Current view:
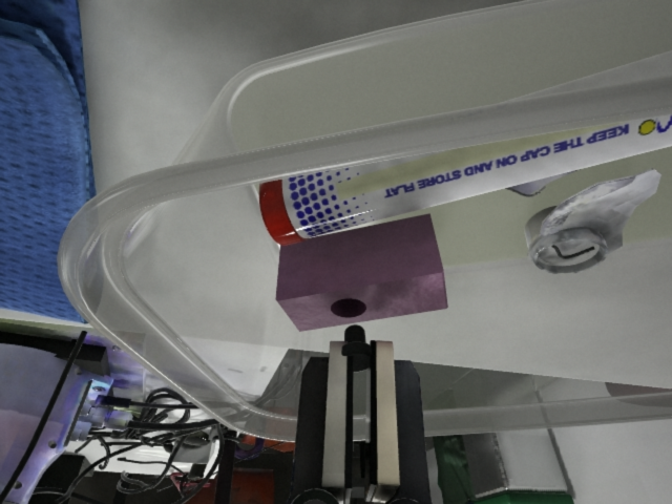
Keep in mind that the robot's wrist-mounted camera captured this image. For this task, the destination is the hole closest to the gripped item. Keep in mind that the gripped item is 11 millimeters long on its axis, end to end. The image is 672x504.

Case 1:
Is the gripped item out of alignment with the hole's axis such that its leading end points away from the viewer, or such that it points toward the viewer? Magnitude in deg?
Away, 11°
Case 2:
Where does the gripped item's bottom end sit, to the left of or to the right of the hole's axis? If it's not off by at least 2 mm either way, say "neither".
neither
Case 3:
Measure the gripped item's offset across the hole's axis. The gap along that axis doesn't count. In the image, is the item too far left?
No
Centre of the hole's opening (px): (348, 308)
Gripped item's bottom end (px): (354, 330)
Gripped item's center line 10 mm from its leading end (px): (356, 359)
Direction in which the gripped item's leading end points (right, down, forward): [-0.01, -0.65, 0.76]
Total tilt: 11°
